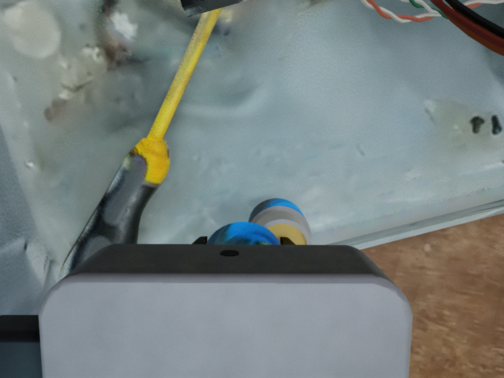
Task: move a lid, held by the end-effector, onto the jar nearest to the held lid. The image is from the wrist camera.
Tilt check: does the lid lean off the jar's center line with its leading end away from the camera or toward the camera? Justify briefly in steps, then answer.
If it were straight, the lid would be seen about 19° from end-on
It's seen about 31° from end-on
Its rear end leans 31 - 19 = 12° away from the camera, so its leading end points toward the camera
Final answer: toward
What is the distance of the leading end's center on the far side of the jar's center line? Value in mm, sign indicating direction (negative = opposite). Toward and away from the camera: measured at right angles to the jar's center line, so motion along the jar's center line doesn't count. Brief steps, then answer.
Leading end at (243,256), jar at (281,248)
Gap along the axis ≈ 10.9 mm
Pushed straight on, it lands at (243,248)
Its miss has a component of 4.4 px toward the camera
Scale that way ≈ 2.14 px/mm
Offset = 4.4 / 2.14 = 2.1 mm
Final answer: -2.1
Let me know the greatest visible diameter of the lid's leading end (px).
79 px
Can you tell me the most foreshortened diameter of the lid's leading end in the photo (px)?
68 px
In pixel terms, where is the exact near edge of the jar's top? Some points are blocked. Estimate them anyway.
(278,219)
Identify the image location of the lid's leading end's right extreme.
(282,252)
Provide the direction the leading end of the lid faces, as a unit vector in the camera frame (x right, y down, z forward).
[-0.02, -0.37, 0.93]
